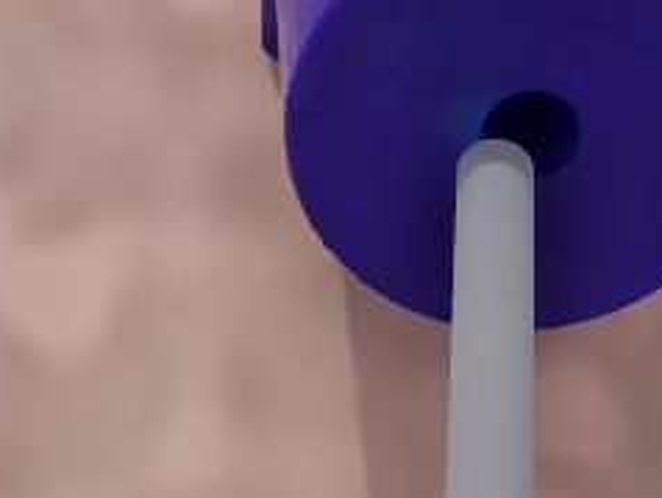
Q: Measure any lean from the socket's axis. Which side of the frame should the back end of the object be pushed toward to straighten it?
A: Right
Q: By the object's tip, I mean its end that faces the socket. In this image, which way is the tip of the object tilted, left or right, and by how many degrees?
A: Right, 6 degrees
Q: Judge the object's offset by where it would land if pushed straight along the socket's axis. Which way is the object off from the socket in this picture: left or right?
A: left
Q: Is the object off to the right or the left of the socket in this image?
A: The left
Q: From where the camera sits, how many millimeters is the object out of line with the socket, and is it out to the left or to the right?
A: 2.7 mm, to the left
